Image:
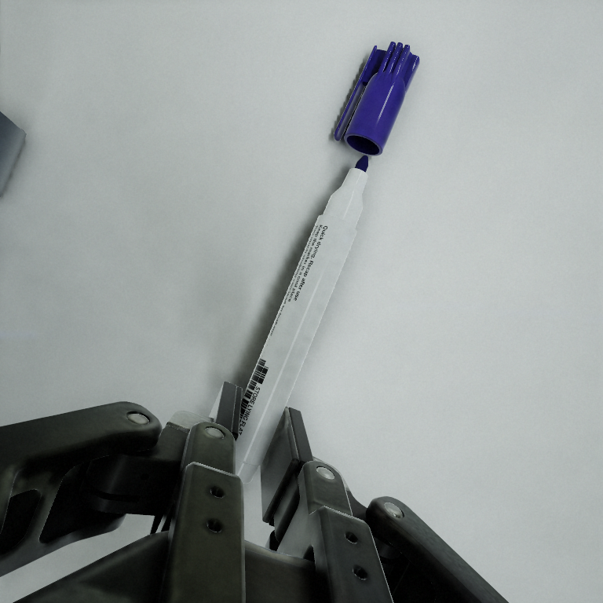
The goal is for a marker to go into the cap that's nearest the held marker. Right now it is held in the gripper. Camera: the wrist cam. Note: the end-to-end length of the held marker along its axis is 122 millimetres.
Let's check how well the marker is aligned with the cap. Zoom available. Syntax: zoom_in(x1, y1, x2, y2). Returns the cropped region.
zoom_in(310, 110, 450, 250)
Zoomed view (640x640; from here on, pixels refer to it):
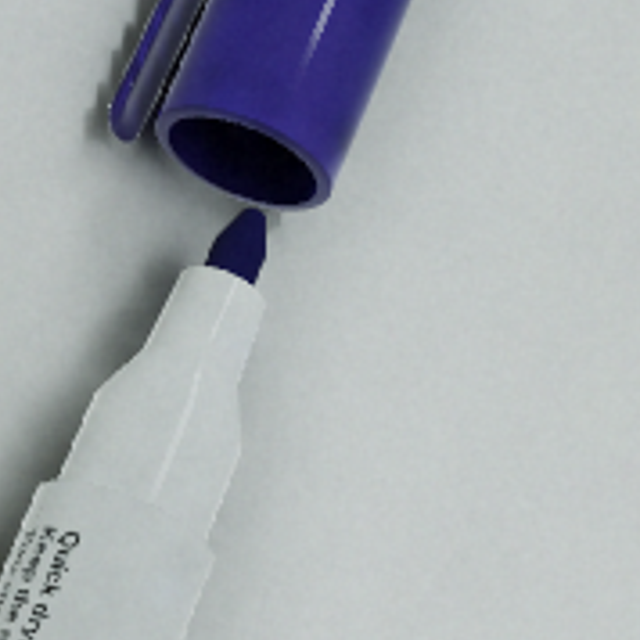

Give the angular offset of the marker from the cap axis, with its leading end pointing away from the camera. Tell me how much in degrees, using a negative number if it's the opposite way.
5

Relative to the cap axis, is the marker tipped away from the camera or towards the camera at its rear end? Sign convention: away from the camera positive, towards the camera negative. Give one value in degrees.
-5

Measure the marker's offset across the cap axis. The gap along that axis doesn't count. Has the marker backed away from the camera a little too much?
No
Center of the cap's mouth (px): x=242, y=162
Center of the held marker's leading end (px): x=256, y=209
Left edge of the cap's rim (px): x=168, y=130
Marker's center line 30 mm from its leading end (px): x=117, y=543
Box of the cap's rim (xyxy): [168, 116, 317, 205]
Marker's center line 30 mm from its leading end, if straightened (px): x=110, y=550
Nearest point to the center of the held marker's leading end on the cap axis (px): x=219, y=214
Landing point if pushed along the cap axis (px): x=279, y=156
